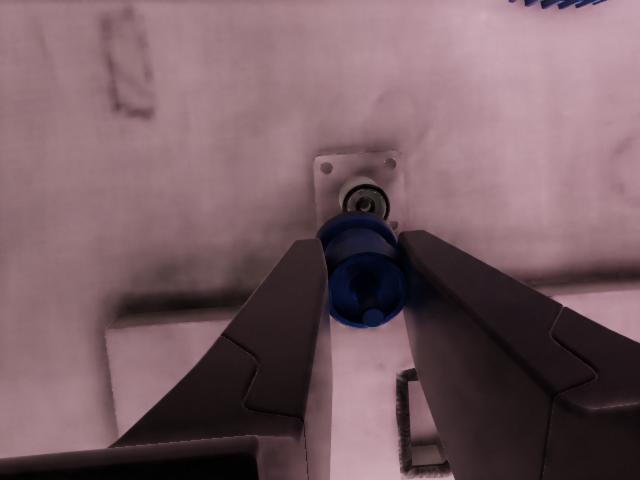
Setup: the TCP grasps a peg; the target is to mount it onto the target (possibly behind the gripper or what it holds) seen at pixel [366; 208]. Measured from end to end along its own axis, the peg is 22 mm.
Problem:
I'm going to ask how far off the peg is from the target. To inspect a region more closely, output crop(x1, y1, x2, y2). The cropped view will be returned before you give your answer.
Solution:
crop(230, 170, 430, 370)
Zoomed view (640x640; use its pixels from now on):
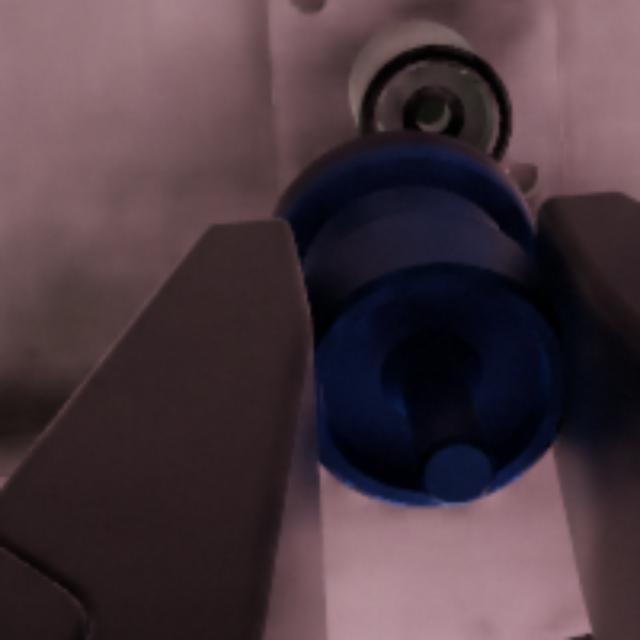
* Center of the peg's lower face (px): (398, 251)
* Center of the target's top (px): (436, 122)
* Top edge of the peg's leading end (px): (403, 125)
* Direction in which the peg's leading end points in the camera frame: [-0.07, -0.43, 0.90]
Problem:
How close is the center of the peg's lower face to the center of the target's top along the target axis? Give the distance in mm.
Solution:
Unclear when looking along the axis: roughly 0 to 10 mm. A side view would help.
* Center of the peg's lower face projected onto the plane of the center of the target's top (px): (391, 232)
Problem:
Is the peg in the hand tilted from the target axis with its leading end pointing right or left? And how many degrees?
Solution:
Left, 3°
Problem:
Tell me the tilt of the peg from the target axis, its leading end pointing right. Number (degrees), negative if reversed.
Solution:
-3
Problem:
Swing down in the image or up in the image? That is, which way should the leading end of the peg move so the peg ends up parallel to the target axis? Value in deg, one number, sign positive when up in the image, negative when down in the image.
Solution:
-15
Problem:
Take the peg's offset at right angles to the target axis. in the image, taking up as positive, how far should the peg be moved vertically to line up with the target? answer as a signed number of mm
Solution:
+6 mm
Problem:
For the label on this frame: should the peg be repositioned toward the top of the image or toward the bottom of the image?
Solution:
Top
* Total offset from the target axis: 7 mm
